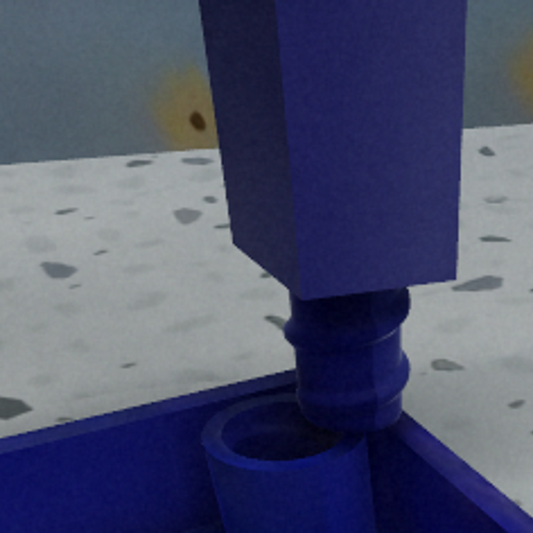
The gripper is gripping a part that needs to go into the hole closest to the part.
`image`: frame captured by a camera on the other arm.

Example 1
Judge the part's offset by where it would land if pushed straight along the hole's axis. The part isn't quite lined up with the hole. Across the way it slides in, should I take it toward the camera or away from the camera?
toward

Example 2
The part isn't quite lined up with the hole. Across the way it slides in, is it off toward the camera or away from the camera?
away

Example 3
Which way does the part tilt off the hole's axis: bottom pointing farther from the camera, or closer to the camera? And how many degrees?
1° closer

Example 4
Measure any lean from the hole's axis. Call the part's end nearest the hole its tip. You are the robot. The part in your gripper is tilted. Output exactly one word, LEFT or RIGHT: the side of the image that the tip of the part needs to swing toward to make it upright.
RIGHT

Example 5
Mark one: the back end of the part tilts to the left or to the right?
right
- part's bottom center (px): [351, 410]
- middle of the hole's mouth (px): [284, 430]
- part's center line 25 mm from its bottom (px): [343, 265]
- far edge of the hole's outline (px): [281, 401]
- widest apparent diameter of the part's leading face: 102 px
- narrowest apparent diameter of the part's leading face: 45 px
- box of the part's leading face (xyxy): [299, 389, 401, 434]
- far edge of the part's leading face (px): [346, 389]
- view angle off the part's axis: 67°
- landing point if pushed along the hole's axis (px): [352, 419]
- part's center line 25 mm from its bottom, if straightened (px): [334, 265]
